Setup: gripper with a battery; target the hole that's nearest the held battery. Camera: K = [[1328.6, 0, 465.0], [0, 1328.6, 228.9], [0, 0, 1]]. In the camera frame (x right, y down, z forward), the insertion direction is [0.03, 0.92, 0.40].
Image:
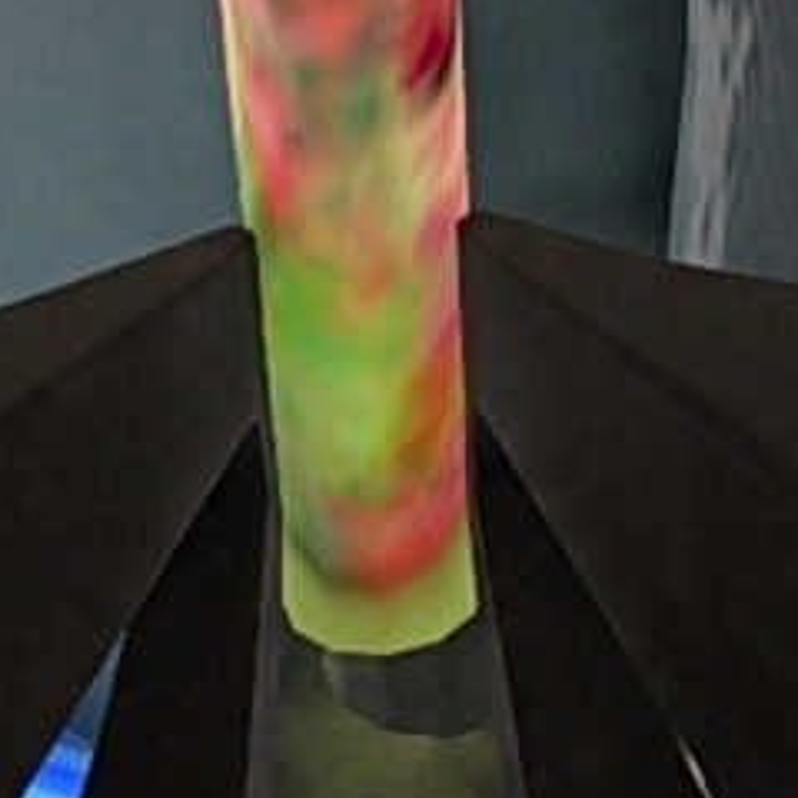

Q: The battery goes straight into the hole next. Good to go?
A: No. Swing the battery's back end 3° toward the camera, pivoting on its leading end. Move the battery 3.7 mm right and 1.6 mm toward the camera. Then slide it straight in.

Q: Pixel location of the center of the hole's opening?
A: (439, 650)

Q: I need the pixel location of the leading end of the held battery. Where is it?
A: (383, 602)

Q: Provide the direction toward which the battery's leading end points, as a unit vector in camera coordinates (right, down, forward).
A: [0.04, 0.94, 0.35]

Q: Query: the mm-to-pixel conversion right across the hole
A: 14.3

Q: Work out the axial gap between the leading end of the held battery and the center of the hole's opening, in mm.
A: 3.3

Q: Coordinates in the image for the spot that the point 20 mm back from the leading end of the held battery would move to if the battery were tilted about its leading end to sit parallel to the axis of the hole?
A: (365, 349)

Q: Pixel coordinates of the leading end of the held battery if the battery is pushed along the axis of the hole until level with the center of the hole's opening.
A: (386, 639)
